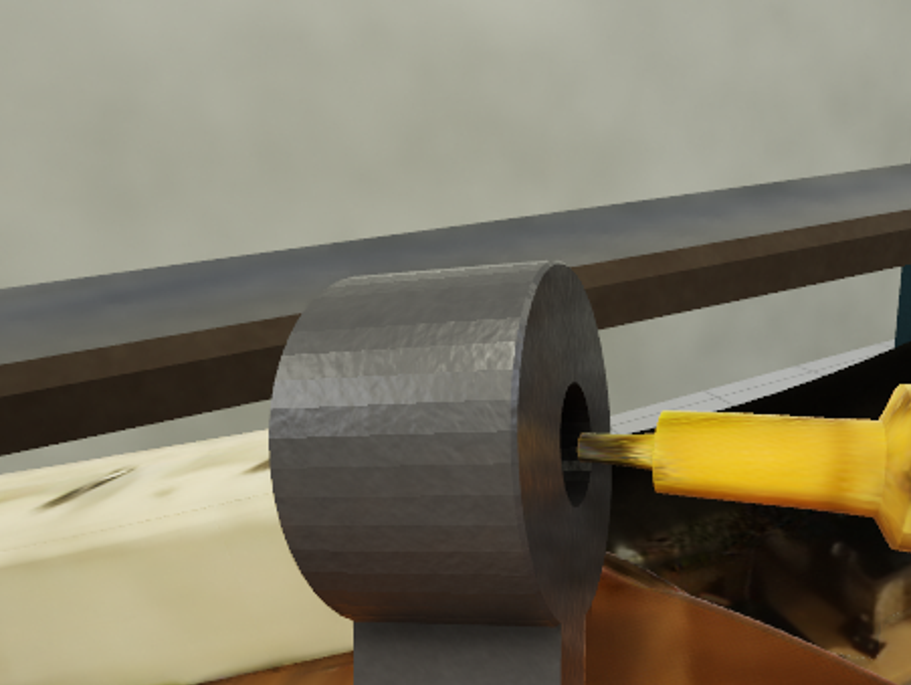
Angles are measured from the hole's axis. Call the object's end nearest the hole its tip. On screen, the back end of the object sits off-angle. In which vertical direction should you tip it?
Up

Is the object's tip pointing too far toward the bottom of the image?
No

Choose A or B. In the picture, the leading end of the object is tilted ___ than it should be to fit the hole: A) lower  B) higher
B

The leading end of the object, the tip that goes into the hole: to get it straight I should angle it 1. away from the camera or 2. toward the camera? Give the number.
2

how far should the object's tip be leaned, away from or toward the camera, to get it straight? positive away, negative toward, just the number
-3°
